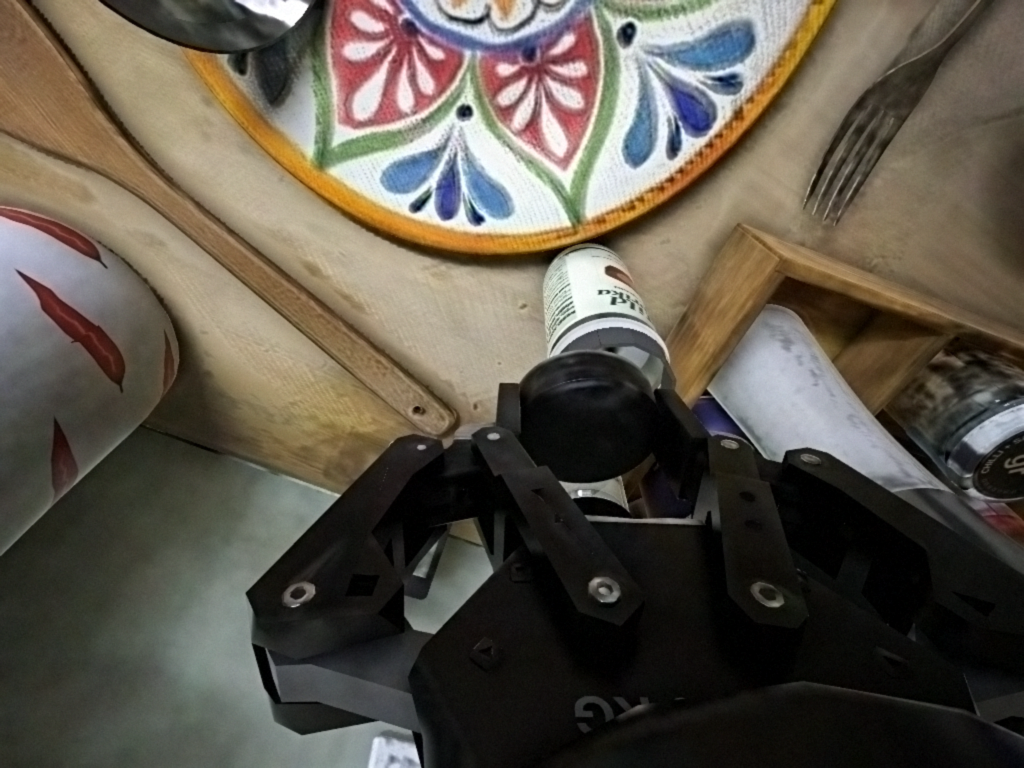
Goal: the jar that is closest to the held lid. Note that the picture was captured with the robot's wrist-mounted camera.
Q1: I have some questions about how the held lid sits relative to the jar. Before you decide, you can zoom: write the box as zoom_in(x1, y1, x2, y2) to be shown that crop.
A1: zoom_in(410, 210, 750, 550)
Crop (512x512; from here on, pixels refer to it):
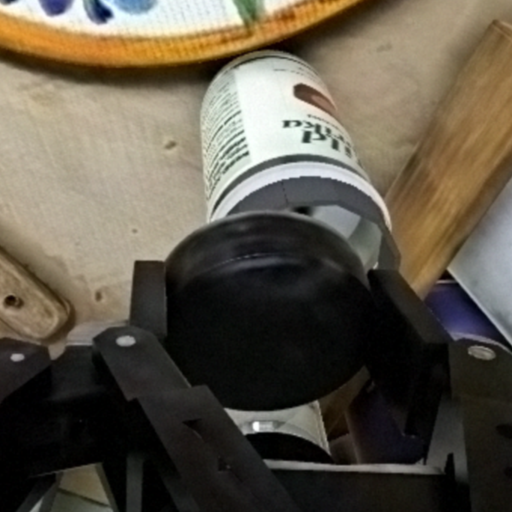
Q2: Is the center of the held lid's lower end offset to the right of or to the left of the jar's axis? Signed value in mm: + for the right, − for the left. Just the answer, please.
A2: -12
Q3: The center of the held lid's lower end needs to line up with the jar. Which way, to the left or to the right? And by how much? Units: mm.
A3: 12 mm right
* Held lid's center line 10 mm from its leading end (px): (263, 323)
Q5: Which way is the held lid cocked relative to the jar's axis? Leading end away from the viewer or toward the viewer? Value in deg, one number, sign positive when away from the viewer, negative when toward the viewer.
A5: -4
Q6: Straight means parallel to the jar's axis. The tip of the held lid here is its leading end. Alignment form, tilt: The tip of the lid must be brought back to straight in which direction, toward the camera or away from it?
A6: The tip must be brought back 4° away from the camera.
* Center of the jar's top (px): (306, 279)
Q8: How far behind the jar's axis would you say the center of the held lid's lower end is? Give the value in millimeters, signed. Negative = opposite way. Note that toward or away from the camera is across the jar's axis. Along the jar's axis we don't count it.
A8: 0
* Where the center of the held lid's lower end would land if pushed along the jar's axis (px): (258, 289)
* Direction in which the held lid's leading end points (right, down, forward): [0.01, -0.62, 0.78]
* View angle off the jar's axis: 38°
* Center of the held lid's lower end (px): (259, 295)
